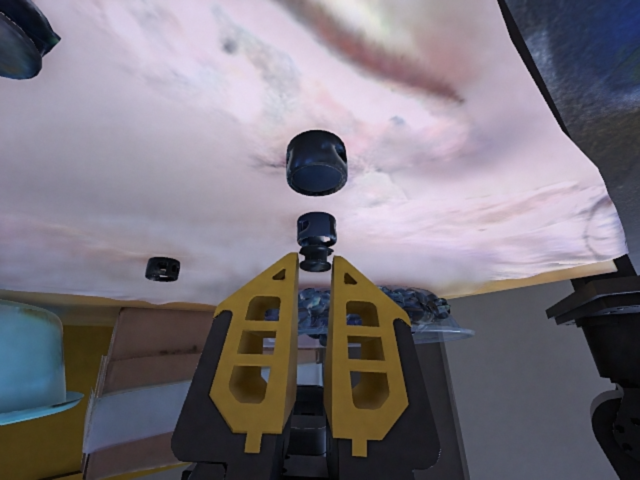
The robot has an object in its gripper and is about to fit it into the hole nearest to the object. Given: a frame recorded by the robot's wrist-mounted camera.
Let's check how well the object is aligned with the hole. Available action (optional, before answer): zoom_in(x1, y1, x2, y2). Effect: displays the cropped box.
zoom_in(260, 200, 360, 300)
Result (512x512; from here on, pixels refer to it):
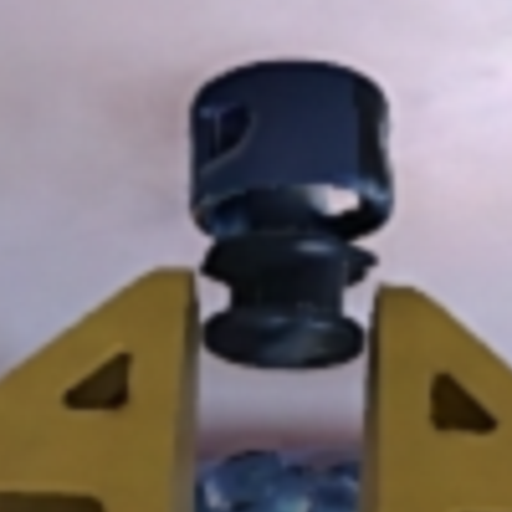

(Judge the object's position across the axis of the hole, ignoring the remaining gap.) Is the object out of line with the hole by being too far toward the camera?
No

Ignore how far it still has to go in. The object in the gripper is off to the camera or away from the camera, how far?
Away from the camera, 3.0 mm.
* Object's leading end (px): [286, 257]
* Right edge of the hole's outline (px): [376, 216]
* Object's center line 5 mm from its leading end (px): [284, 316]
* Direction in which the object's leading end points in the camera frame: [0.04, -0.92, 0.39]
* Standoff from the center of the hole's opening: 2.2 mm
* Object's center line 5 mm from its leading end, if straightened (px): [288, 316]
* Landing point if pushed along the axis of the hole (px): [286, 232]
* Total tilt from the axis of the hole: 4°
